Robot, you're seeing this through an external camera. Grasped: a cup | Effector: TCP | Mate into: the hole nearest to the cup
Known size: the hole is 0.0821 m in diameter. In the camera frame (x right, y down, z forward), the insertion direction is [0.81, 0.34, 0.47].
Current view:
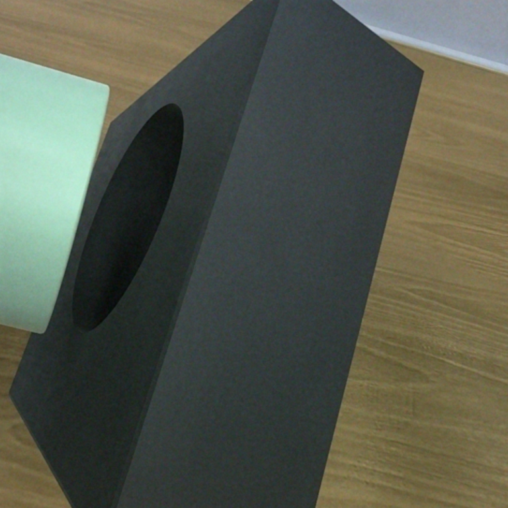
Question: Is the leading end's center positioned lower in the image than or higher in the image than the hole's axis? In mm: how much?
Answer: lower, 4 mm
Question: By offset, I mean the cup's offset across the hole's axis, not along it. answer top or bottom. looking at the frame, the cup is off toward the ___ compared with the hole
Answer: bottom
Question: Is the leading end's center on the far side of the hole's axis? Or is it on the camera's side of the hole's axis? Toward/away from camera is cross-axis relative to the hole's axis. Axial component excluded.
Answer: camera's side
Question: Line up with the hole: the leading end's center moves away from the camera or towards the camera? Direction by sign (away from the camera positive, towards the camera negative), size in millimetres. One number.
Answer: 5
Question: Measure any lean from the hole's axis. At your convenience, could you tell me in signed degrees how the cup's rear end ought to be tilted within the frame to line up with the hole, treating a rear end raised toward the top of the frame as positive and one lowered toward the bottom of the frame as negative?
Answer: +7.2°
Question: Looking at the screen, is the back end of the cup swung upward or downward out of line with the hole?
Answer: downward
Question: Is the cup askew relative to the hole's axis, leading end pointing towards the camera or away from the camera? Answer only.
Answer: towards
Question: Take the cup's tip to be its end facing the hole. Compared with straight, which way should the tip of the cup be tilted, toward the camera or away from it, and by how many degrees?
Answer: Away from the camera, 7.2°
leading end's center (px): (75, 209)
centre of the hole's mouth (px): (122, 214)
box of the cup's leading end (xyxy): [43, 86, 110, 334]
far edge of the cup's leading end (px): (73, 205)
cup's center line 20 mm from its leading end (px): (7, 191)
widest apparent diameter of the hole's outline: 247 px
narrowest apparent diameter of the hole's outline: 63 px
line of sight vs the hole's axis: 76.2°
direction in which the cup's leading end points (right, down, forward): [0.90, 0.24, 0.36]
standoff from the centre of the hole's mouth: 15 mm
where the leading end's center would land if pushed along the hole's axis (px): (121, 227)
